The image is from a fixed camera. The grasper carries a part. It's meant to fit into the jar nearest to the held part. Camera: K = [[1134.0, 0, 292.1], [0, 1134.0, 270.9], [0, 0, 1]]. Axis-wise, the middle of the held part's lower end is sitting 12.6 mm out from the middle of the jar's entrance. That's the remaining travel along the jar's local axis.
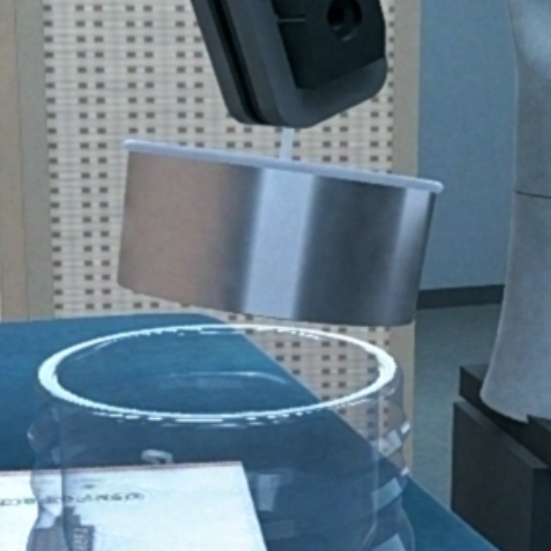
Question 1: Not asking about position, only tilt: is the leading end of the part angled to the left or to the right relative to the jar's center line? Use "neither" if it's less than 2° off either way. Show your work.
Leading end at x=265, y=299
20 mm back along its center line: x=282, y=175
If it were straight, that would be at x=264, y=174
The difference has a component of 17.8 px to the right
At about 6.35 px/mm, that's 17.8 / 6.35 = 2.8 mm
Its upper end leans asin(2.8 / 20) = 8° that way, so its leading end points to the left
Answer: left

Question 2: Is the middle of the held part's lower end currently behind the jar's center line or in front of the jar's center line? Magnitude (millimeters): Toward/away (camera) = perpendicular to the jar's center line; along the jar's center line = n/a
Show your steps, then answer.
Leading end at x=265, y=299, jar at x=219, y=364
Gap along the axis ≈ 12.6 mm
Pushed straight in, it lands at x=265, y=376
Its miss has a component of 12.5 px toward the viewer
Scale that way ≈ 1.6 px/mm
Offset = 12.5 / 1.6 = 7.8 mm
Answer: 7.8 mm in front

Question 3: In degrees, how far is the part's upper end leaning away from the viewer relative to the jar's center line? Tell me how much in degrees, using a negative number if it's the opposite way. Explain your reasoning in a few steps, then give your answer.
If it were straight, the part would be seen about 78° from end-on
It's seen about 84° from end-on
Its upper end leans 84 - 78 = 6° away from the viewer, so its leading end points toward the viewer
Answer: 6

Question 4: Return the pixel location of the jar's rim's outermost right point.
x=381, y=362

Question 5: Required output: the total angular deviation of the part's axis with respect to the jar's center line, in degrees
10
